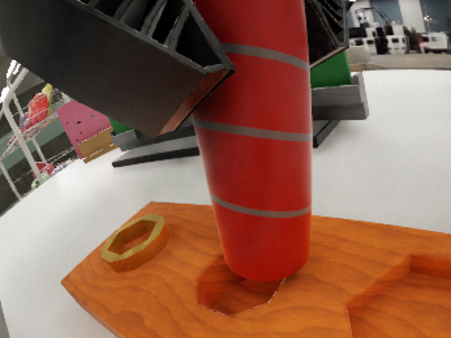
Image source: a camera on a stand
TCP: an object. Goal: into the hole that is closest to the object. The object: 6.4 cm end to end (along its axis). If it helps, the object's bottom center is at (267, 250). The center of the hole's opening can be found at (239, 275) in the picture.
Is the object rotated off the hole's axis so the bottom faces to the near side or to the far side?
Far side
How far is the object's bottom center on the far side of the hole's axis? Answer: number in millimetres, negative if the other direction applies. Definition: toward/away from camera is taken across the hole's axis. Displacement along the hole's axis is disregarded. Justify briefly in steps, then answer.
Bottom at (267, 250), hole at (239, 275)
Gap along the axis ≈ 4.6 mm
Pushed straight in, it lands at (271, 262)
Its miss has a component of 0.6 px to the far side
Scale that way ≈ 2.26 px/mm
Offset = 0.6 / 2.26 = 0.3 mm
Final answer: 0.3
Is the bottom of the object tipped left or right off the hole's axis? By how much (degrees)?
9° left
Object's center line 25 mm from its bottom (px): (258, 170)
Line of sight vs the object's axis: 46°
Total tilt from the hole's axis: 11°
